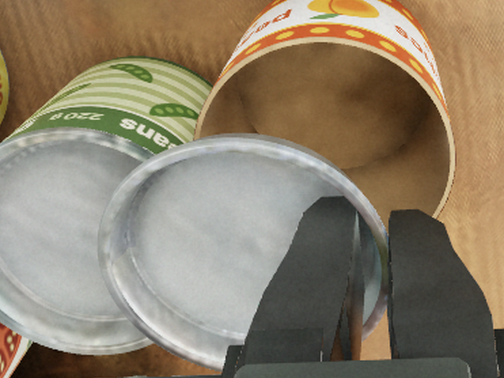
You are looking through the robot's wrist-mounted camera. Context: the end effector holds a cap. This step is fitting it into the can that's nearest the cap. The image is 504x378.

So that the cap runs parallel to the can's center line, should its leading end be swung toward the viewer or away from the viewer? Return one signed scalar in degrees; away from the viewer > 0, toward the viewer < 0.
5
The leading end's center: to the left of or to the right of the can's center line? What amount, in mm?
Left, 12.7 mm
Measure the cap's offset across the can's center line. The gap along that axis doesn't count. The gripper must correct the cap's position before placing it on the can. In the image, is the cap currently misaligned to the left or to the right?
To the left
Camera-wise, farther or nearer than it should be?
Farther
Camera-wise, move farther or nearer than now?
Nearer
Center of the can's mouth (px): [323, 160]
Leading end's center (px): [252, 242]
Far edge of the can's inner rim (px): [299, 264]
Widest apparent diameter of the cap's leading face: 257 px
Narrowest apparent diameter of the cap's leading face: 200 px
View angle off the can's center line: 30 degrees
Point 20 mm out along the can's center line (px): [317, 205]
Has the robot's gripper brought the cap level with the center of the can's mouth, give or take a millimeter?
No
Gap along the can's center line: 14.9 mm
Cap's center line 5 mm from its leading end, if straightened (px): [248, 255]
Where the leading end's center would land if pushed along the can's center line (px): [262, 206]
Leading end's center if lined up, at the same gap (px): [319, 193]
